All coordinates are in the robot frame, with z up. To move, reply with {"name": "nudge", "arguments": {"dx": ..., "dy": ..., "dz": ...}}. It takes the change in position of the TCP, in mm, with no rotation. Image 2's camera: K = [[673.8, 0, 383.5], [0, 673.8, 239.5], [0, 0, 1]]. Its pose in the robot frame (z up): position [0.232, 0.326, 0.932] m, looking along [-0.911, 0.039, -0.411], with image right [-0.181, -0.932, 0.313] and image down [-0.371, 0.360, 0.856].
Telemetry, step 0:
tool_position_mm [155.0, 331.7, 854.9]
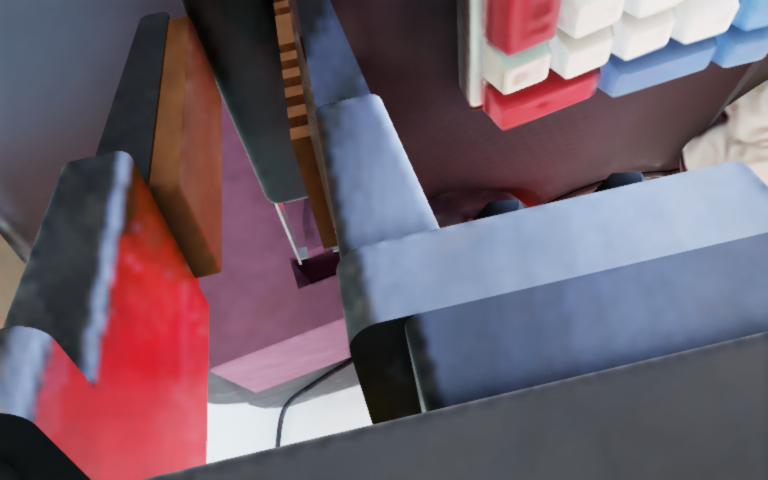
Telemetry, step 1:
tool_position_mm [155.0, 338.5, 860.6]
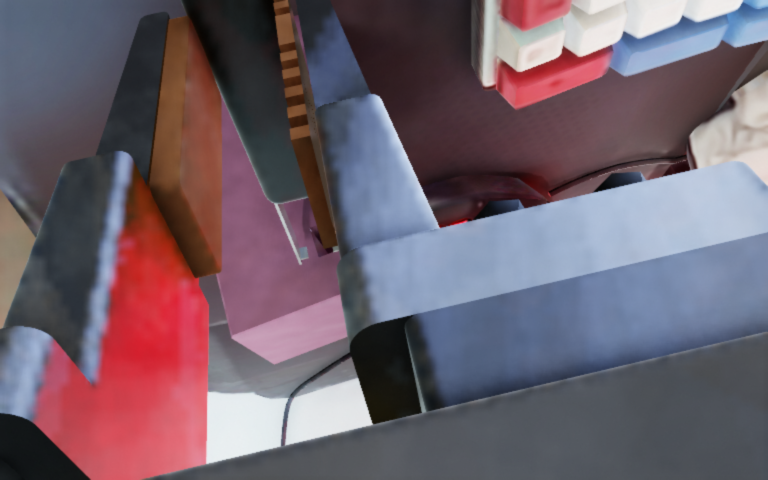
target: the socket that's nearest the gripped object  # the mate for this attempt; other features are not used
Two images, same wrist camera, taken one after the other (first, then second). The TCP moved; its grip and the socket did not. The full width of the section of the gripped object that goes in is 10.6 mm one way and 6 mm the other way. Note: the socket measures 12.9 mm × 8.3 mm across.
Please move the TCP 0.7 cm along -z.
{"name": "nudge", "arguments": {"dx": 0.0, "dy": 0.0, "dz": -7.0}}
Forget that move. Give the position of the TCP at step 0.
[155.0, 331.7, 854.9]
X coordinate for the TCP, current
155.0
